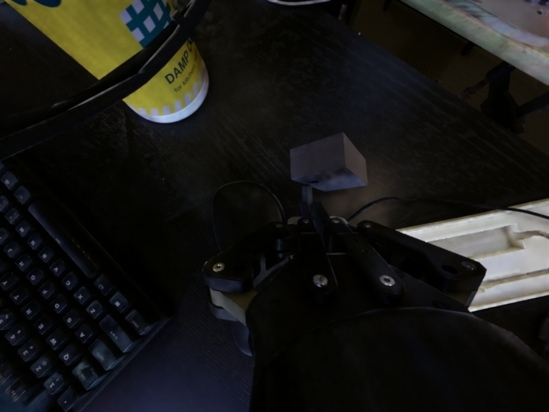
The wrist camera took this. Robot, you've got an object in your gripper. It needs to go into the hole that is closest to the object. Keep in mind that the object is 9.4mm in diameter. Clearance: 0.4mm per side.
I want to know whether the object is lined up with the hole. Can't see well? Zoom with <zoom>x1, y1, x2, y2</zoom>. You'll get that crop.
<zoom>260, 120, 360, 220</zoom>
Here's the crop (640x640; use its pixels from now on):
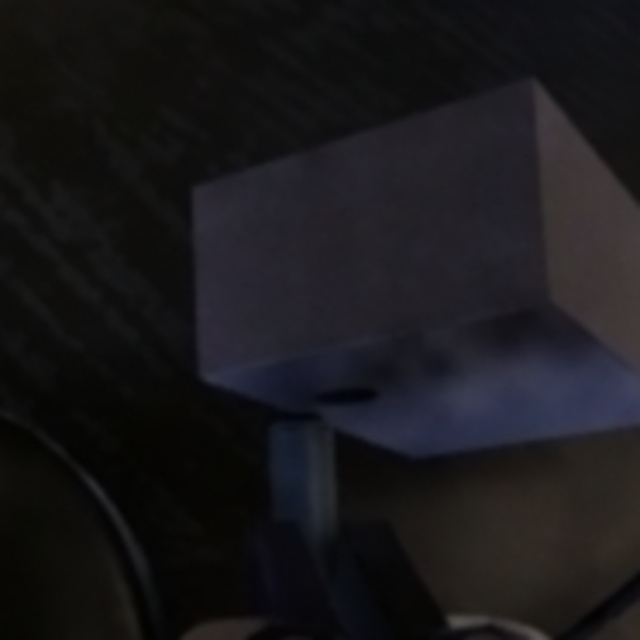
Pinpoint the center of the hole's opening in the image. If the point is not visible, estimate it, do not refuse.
[345, 396]
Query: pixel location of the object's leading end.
[299, 414]
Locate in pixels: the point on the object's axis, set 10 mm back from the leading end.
[303, 481]
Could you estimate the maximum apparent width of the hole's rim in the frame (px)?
69 px
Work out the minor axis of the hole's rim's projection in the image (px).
16 px
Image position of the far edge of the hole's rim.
[345, 404]
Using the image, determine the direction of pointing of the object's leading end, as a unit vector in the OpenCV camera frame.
[-0.03, -0.99, 0.11]
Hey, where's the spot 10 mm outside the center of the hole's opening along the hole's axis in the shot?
[349, 462]
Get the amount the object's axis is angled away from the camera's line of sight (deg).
78°
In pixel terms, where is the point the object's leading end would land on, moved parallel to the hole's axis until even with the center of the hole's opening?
[298, 394]
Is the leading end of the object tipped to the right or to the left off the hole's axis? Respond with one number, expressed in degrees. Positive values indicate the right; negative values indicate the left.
0
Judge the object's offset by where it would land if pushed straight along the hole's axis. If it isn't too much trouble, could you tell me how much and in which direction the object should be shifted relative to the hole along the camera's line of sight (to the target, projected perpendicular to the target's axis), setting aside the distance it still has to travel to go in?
3.5 mm away from the camera
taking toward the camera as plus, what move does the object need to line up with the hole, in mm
-3.5 mm
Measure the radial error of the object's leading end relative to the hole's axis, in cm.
0.77 cm
